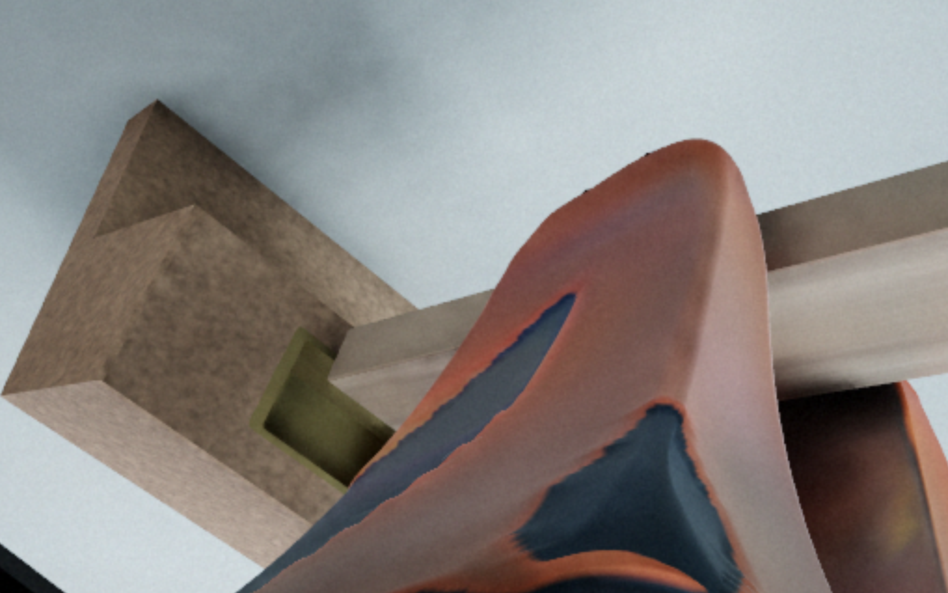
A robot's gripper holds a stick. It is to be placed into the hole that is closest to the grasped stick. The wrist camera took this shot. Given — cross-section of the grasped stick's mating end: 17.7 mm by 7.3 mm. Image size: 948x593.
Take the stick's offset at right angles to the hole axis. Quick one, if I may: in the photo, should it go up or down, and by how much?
Down, 4.2 mm
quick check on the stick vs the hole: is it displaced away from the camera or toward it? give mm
away from the camera, 4.5 mm
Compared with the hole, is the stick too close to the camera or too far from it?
Too far
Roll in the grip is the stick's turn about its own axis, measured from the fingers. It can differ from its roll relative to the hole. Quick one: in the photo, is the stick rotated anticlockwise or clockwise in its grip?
It's rotated anticlockwise in its grip.
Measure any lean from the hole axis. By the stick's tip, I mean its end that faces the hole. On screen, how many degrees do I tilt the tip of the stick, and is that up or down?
4°, up
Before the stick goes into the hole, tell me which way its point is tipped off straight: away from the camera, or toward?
Toward
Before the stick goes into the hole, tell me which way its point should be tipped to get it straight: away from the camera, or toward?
Away
